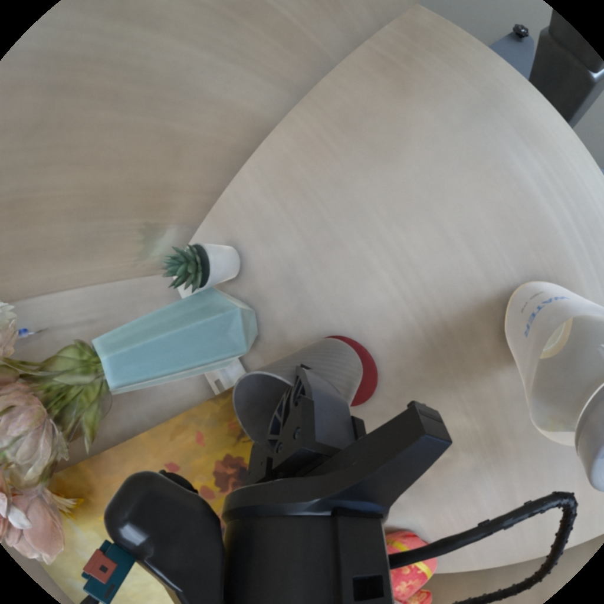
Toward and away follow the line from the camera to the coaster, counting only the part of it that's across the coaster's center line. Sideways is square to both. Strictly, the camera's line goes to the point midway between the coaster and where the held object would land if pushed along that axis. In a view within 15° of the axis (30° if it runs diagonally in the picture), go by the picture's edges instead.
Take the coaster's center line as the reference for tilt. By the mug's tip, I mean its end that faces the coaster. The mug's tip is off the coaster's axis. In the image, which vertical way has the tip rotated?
Up
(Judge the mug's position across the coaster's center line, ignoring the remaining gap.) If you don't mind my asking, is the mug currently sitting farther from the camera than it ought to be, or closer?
closer
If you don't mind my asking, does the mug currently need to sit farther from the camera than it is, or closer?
farther
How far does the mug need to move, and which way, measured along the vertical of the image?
10 mm toward the bottom
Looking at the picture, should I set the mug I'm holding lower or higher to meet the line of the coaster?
lower
